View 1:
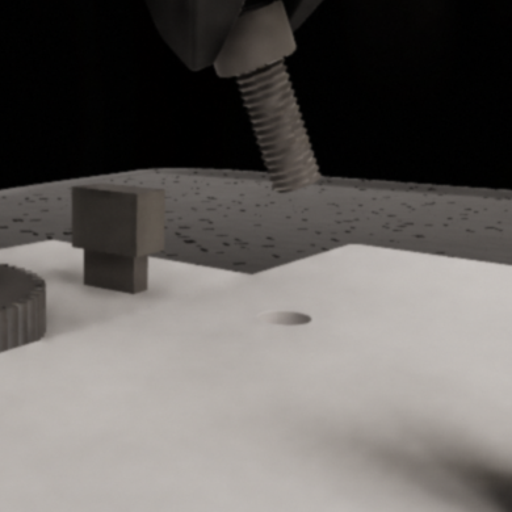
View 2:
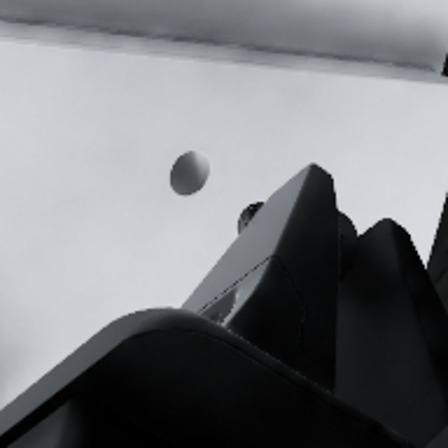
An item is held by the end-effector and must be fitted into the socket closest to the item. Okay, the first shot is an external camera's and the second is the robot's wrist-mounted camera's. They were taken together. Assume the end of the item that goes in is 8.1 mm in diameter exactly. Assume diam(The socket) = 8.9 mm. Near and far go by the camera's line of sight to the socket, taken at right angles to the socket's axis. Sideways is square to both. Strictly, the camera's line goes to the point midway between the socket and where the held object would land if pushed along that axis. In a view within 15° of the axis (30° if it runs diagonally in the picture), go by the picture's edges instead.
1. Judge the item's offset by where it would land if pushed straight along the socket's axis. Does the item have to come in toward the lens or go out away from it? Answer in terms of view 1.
out
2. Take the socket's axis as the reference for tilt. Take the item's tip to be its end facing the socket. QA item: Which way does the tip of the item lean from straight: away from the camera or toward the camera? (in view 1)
The tip leans 10° away from the camera.
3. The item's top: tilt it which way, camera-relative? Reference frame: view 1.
Away from the camera.
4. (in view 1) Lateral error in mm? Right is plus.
1 mm
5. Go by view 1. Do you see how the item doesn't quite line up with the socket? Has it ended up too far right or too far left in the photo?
It's ended up too far right.
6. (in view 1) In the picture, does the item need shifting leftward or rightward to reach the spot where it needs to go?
It needs shifting leftward.
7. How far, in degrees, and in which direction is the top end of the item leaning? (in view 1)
20° to the left
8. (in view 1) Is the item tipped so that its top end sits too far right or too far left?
left
